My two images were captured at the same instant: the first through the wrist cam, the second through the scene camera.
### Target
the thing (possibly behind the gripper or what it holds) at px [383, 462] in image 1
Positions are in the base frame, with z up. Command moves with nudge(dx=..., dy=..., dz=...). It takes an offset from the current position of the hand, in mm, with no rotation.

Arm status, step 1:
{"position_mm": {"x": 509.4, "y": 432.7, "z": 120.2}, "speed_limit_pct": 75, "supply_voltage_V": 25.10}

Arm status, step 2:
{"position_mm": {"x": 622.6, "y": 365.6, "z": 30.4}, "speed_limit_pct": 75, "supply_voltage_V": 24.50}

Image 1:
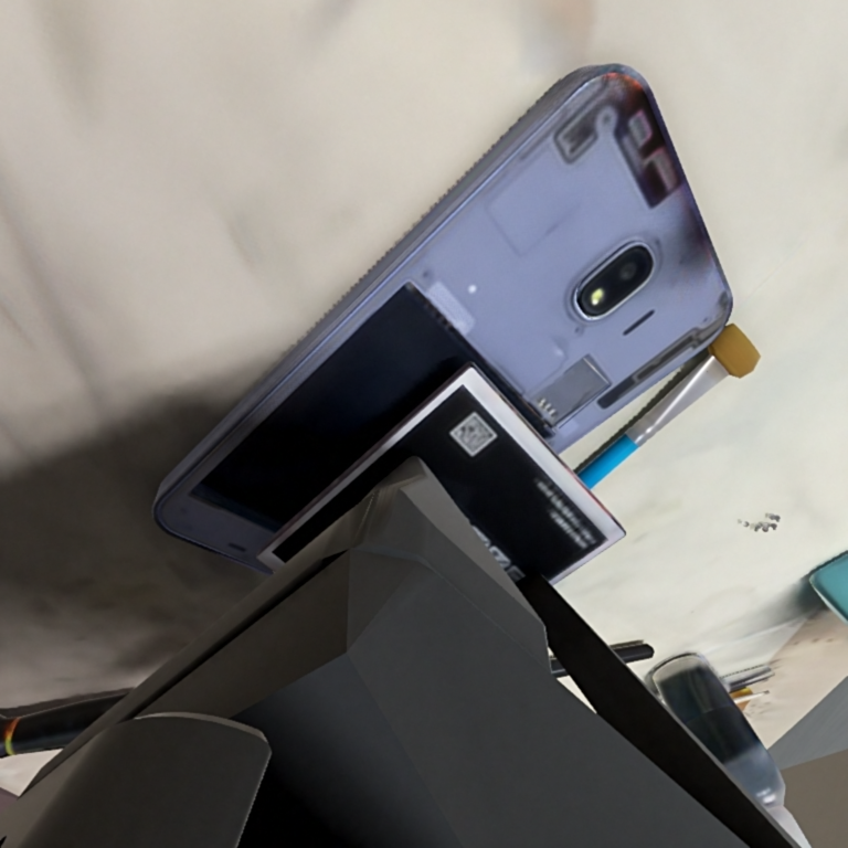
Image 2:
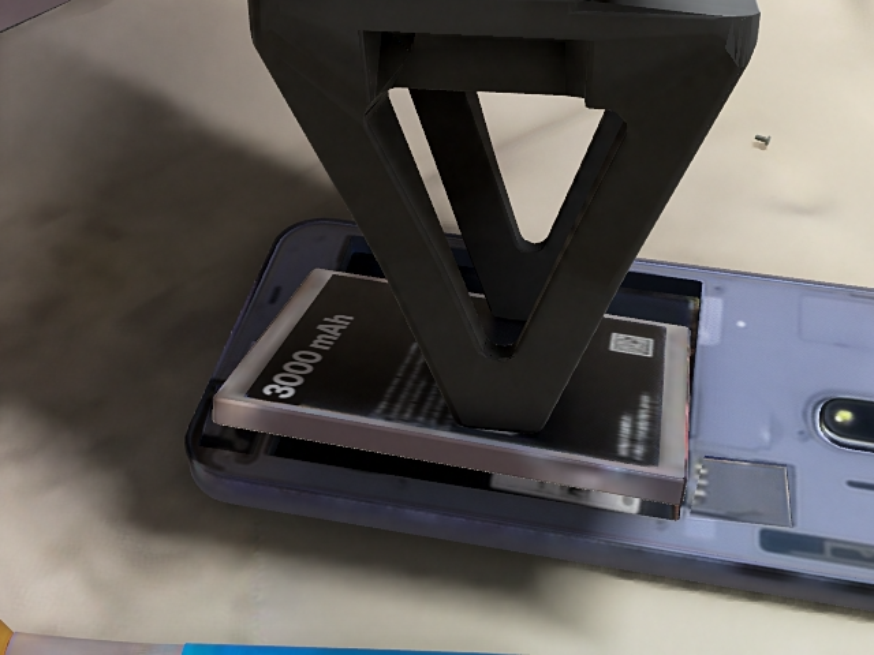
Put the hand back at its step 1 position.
nudge(dx=-113.2, dy=67.1, dz=89.8)

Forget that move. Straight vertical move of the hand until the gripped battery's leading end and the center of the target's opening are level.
nudge(dx=0.0, dy=0.0, dz=-15.1)
